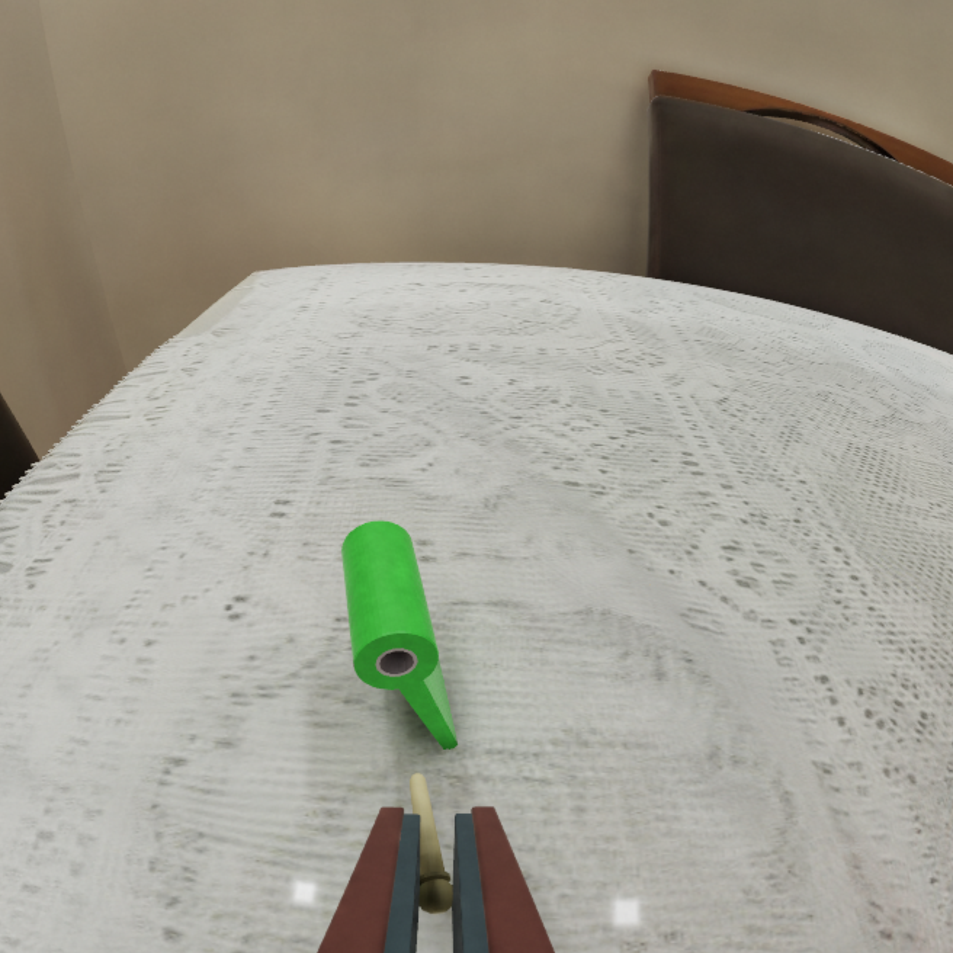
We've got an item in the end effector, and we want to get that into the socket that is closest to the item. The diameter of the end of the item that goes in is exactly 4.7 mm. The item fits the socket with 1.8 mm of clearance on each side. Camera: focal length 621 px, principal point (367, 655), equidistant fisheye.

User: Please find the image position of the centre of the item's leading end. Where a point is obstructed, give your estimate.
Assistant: (416, 776)
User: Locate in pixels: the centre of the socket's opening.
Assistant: (396, 662)
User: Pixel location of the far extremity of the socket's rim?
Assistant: (398, 673)
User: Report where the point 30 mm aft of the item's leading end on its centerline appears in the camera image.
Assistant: (438, 911)
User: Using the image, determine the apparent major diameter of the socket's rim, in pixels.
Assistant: 34 px
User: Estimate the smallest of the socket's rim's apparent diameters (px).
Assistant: 23 px
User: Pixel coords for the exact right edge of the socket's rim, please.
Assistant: (413, 659)
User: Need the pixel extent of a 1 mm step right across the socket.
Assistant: 4.3
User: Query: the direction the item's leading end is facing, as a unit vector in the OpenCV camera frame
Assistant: [-0.10, -0.74, 0.67]
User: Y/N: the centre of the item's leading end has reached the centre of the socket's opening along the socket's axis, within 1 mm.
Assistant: No
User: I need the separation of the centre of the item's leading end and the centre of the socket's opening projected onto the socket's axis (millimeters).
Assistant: 30 mm
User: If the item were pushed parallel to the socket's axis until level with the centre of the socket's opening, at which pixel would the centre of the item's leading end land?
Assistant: (398, 668)
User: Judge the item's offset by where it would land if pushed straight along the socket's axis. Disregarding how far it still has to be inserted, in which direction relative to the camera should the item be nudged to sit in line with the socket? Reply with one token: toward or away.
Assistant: toward
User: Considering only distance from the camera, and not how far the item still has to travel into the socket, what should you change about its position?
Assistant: Move it closer to the camera
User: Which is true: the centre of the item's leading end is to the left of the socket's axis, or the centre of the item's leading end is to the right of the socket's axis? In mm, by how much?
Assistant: 0 mm
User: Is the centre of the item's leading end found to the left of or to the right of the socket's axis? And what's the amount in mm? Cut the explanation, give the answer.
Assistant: 0 mm
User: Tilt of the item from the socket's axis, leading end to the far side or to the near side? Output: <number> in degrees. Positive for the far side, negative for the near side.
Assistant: +0.4
